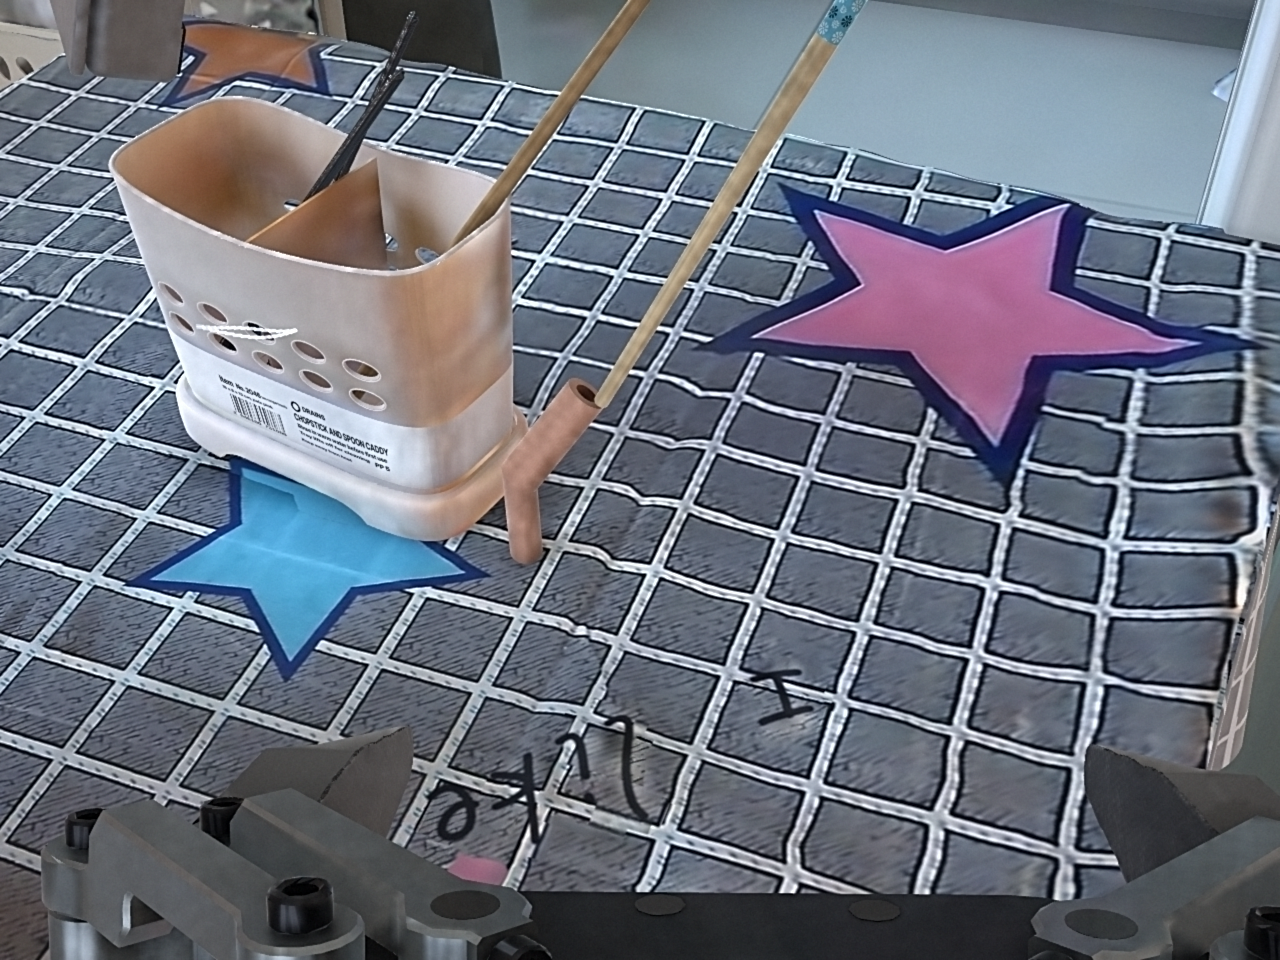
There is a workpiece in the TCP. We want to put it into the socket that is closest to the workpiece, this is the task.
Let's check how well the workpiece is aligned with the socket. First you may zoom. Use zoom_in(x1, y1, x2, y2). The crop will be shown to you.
zoom_in(550, 350, 660, 460)
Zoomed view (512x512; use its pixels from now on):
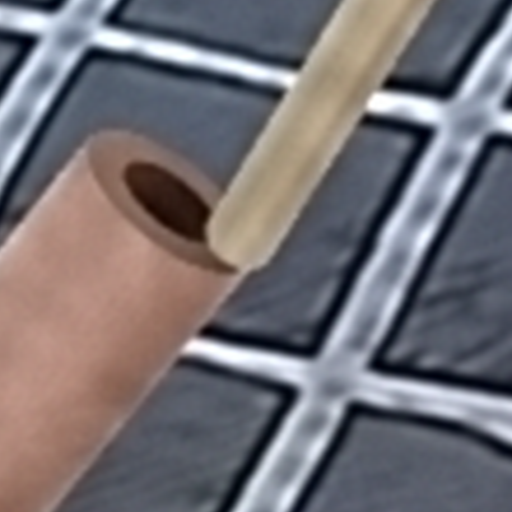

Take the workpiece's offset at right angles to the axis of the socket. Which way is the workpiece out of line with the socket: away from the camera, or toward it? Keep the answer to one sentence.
It is out of line toward the camera.

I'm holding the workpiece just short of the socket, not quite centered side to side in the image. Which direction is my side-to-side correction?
Leftward.

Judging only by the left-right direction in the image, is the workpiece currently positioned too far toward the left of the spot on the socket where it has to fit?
No

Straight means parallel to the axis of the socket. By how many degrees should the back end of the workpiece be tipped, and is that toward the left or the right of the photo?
6°, toward the right.

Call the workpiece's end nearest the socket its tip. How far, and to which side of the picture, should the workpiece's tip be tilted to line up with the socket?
6° to the left
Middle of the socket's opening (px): (170, 201)
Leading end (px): (232, 251)
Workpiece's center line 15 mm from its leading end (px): (320, 109)
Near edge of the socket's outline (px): (155, 220)
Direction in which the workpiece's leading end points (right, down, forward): [-0.49, 0.74, 0.46]
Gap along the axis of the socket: 2.8 mm
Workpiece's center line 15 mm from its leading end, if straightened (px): (338, 120)
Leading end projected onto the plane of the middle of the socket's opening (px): (212, 275)
